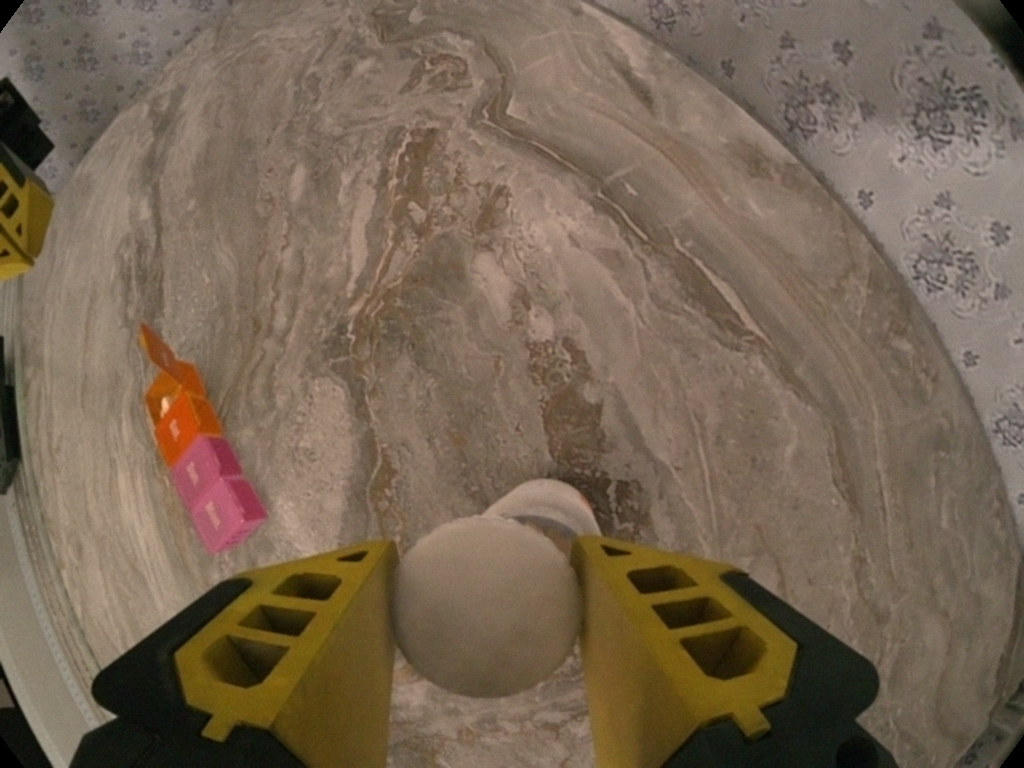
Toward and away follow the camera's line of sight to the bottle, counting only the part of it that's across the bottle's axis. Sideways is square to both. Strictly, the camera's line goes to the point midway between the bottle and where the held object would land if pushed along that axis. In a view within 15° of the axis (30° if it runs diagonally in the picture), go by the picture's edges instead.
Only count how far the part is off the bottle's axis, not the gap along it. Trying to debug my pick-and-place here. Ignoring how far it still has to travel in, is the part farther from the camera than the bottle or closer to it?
Farther
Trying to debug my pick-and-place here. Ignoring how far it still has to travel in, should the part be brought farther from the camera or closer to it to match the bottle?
Closer
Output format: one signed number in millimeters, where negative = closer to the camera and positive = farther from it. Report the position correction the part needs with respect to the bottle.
-5.1
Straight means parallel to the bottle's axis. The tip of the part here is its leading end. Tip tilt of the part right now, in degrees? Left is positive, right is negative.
+6.4°
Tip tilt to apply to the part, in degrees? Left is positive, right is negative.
-6.4°
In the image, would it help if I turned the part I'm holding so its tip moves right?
Yes
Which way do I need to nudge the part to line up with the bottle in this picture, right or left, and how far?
Right, 8.0 mm
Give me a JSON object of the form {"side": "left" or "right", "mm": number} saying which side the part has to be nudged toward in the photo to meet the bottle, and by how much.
{"side": "right", "mm": 8.0}
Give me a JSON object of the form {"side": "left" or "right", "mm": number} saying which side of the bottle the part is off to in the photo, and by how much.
{"side": "left", "mm": 8.0}
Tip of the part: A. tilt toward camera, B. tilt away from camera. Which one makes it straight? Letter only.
A
